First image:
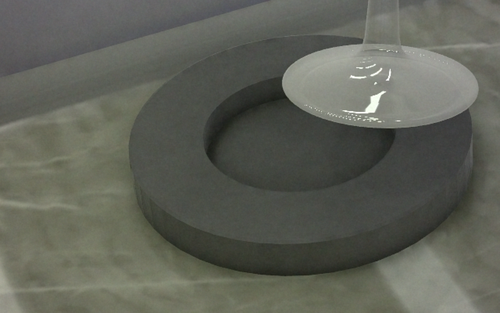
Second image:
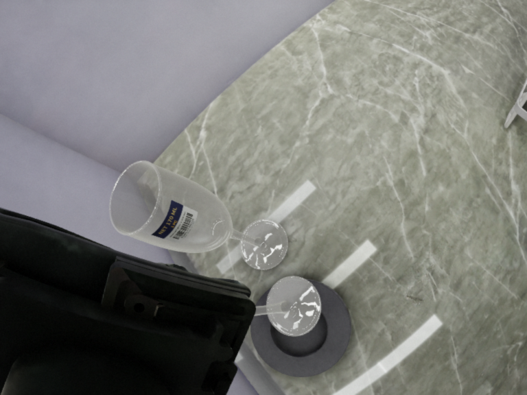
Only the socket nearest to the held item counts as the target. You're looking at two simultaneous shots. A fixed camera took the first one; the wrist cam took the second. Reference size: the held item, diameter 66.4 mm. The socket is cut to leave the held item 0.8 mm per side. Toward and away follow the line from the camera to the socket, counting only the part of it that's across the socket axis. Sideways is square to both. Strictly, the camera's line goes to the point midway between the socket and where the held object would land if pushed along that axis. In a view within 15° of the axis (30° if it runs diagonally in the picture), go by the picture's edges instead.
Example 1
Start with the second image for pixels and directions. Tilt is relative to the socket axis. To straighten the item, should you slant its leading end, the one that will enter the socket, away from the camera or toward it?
away

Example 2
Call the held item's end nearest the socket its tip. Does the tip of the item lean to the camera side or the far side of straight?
It leans to the camera side, by 11°.

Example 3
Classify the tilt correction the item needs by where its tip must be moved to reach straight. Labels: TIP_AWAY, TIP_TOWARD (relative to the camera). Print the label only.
TIP_AWAY

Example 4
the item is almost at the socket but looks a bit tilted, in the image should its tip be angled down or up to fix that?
its tip should be angled up.

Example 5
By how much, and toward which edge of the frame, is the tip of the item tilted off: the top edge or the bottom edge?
8° toward the bottom edge

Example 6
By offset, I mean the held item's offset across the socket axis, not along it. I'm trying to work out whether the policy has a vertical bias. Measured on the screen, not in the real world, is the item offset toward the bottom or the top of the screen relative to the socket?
Top

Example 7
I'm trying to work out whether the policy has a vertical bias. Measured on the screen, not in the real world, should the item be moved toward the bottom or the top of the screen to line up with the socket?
Bottom
